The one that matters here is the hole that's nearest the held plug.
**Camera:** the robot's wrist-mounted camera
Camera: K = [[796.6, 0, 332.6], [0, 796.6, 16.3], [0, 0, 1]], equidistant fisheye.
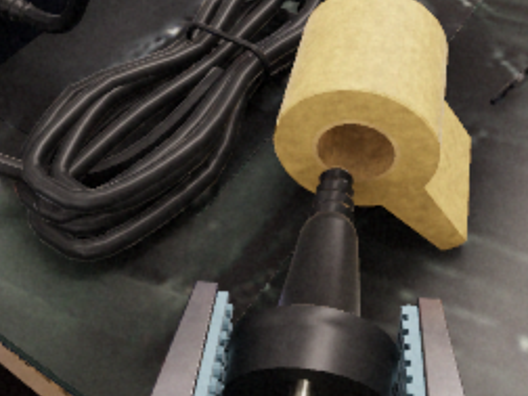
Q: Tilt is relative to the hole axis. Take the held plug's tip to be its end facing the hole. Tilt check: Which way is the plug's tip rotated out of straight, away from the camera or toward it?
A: The tip is rotated 2.8° away from the camera.
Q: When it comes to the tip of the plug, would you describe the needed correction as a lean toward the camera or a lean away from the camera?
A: Toward
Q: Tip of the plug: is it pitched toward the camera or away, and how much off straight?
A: Away, 2.8°
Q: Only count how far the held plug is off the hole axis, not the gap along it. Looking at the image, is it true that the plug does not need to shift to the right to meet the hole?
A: No
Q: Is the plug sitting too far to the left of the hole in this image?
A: Yes
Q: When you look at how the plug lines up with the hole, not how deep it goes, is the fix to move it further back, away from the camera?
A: No
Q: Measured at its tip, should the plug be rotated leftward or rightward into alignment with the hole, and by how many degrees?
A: Rightward, 2.9°
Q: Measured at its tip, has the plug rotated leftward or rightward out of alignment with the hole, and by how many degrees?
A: Leftward, 2.9°
